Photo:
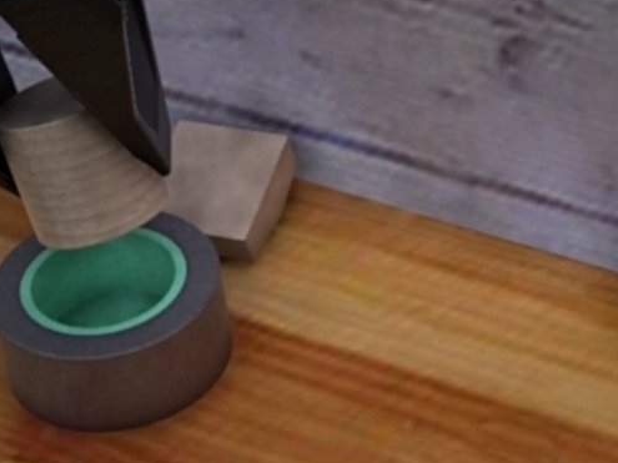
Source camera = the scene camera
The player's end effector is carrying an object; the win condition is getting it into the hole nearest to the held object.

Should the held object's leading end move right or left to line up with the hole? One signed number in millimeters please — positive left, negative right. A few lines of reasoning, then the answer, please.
Lower end at (105, 215), hole at (103, 279)
Gap along the axis ≈ 17.8 mm
Pushed straight in, it lands at (118, 277)
Its miss has a component of 15.5 px right
Scale that way ≈ 4.52 px/mm
Offset = 15.5 / 4.52 = 3.4 mm
So: 3.4
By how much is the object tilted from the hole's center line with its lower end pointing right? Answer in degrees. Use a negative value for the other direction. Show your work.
Lower end at (105, 215)
20 mm back along its center line: (73, 133)
If it were straight, that would be at (88, 142)
The difference has a component of 13.1 px left
At about 4.72 px/mm, that's 13.1 / 4.72 = 2.8 mm
Its tail end leans asin(2.8 / 20) = 8° that way, so its lower end points right
So: 8
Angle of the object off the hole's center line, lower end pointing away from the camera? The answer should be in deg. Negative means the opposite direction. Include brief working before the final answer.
If it were straight, the object would be seen about 53° from end-on
It's seen about 69° from end-on
Its tail end leans 69 - 53 = 16° away from the camera, so its lower end points towards the camera
So: -16
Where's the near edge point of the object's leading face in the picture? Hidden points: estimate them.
(108, 241)
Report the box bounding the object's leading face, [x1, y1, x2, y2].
[38, 182, 171, 250]
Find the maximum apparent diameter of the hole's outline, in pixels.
148
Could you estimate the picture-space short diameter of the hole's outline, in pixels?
92
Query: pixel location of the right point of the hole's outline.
(175, 263)
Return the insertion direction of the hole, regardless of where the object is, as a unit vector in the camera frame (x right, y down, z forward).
[0.11, 0.77, 0.63]
